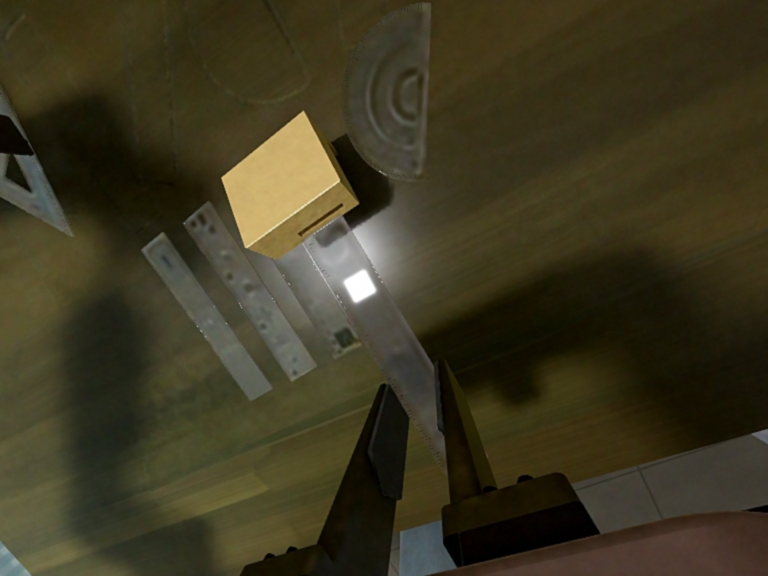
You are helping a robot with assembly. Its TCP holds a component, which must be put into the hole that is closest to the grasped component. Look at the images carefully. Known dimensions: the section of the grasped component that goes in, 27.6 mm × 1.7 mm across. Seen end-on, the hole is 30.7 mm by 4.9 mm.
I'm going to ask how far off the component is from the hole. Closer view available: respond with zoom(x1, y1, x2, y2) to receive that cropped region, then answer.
zoom(170, 150, 450, 430)
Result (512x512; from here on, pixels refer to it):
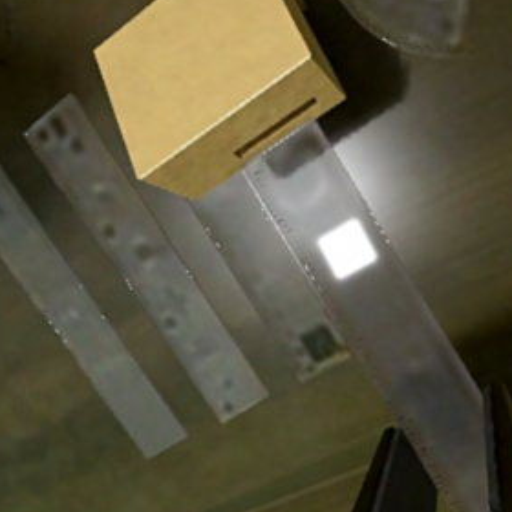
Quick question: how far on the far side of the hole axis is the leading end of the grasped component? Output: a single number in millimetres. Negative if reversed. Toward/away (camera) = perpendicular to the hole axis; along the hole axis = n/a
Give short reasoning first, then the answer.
Leading end at [276, 140], hole at [276, 129]
Gap along the axis ≈ 3.4 mm
Pushed straight in, it lands at [272, 132]
Its miss has a component of 1.1 px further from the camera
Scale that way ≈ 2.05 px/mm
Offset = 1.1 / 2.05 = 0.5 mm
Answer: +0.5
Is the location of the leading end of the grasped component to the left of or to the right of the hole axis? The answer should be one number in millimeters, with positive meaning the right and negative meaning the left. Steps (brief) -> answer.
Leading end at [276, 140], hole at [276, 129]
Gap along the axis ≈ 3.4 mm
Pushed straight in, it lands at [272, 132]
Its miss has a component of 5.3 px to the left
Scale that way ≈ 3.32 px/mm
Offset = 5.3 / 3.32 = 1.6 mm
Answer: -1.6
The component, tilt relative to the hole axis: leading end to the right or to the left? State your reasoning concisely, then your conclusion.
Leading end at [276, 140]
50 mm back along its center line: [362, 282]
If it were straight, that would be at [343, 285]
The difference has a component of 19.4 px to the right
At about 3.49 px/mm, that's 19.4 / 3.49 = 5.6 mm
Its tail end leans asin(5.6 / 50) = 6° that way, so its leading end points to the left
Answer: Left
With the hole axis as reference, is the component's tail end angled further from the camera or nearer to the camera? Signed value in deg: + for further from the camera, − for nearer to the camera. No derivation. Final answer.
+19
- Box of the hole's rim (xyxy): [232, 96, 321, 159]
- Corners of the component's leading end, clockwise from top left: [240, 164], [310, 115], [312, 116], [243, 164]
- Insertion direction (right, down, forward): [-0.43, -0.85, 0.29]
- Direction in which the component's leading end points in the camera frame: [-0.52, -0.86, -0.04]
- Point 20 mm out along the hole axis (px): [301, 182]
